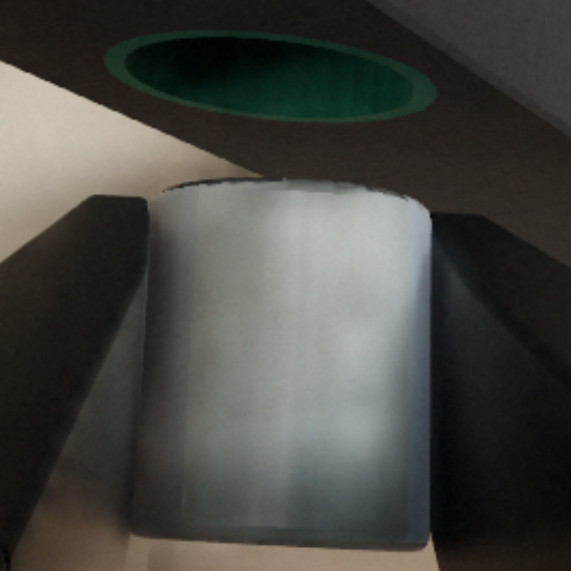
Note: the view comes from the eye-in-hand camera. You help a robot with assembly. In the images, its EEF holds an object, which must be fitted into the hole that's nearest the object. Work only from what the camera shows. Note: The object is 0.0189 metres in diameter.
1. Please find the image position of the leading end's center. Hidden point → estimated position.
(288, 203)
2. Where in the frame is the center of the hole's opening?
(269, 80)
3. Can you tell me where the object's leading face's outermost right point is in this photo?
(431, 210)
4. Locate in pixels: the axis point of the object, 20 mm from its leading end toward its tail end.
(277, 519)
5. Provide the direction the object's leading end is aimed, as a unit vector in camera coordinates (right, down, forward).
[0.05, -0.95, 0.32]
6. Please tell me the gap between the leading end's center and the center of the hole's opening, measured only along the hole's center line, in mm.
8.3 mm
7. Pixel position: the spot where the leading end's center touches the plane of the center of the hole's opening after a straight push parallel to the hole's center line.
(300, 83)
